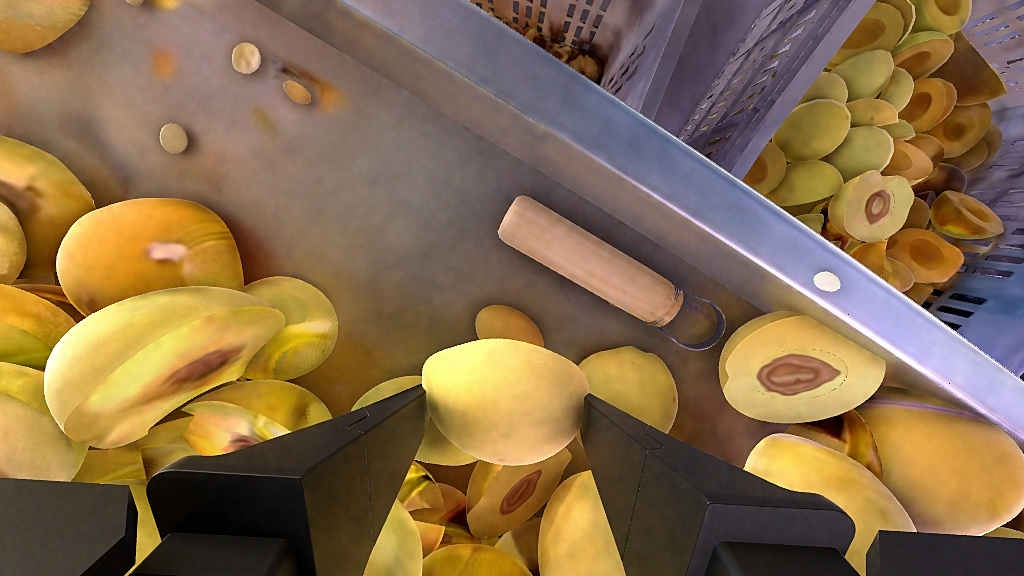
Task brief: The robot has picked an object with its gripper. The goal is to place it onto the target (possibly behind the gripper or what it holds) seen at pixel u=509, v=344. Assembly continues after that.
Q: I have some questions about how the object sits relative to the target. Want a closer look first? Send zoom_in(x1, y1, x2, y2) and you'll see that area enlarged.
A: zoom_in(410, 240, 680, 510)
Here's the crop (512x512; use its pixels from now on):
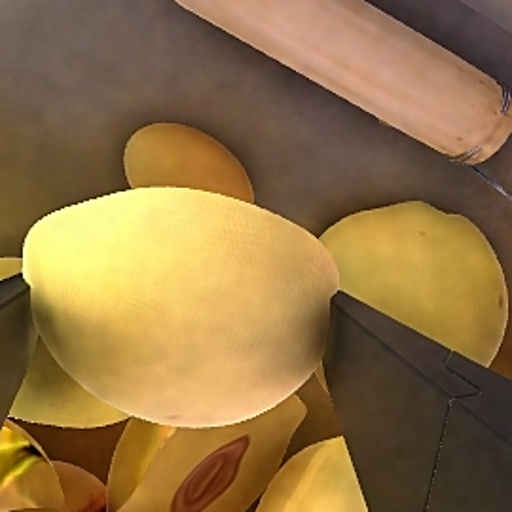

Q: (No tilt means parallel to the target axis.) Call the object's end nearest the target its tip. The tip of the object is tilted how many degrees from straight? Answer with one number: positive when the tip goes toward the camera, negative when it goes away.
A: +33°

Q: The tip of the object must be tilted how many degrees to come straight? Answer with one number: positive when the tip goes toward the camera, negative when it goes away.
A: -33°

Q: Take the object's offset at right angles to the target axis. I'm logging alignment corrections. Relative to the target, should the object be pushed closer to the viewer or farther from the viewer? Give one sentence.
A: It should be pushed closer to the viewer.

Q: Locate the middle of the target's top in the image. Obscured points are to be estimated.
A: (188, 198)

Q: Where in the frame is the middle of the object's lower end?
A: (184, 274)

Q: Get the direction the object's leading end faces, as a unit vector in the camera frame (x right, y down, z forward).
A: [0.01, -0.72, 0.69]

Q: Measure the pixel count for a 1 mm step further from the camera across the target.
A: 3.5

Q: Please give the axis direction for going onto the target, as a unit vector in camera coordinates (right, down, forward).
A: [-0.01, -0.23, 0.97]

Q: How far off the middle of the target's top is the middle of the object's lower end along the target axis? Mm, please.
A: 33.8 mm

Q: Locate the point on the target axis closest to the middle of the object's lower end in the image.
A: (189, 260)

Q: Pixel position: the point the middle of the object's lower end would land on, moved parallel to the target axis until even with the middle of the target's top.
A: (184, 209)

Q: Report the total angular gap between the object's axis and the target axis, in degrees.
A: 33 degrees
